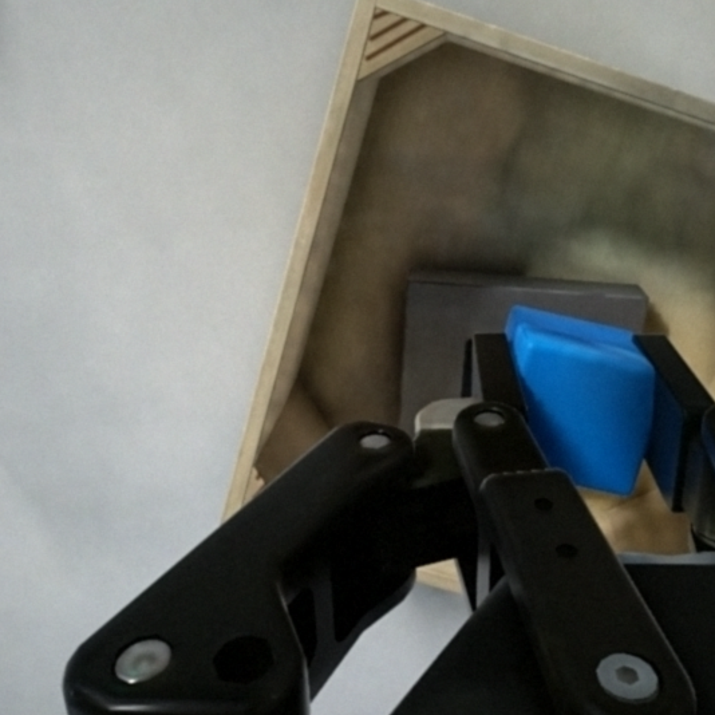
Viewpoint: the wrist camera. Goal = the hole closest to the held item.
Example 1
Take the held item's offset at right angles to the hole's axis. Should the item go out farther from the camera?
Yes
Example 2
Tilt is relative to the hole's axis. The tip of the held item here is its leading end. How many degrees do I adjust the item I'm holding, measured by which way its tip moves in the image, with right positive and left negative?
2°
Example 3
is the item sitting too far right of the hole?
yes
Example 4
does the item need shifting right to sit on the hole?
no
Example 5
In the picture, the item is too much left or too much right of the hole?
Too much right
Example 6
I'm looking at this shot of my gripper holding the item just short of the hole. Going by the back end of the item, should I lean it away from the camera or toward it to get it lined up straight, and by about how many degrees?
Away from the camera, 2°
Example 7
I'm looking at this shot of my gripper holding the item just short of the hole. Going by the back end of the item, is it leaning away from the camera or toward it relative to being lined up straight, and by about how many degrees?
Toward the camera, 2°
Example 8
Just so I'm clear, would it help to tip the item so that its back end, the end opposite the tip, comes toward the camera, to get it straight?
No
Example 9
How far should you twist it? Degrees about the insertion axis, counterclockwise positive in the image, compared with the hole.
+9
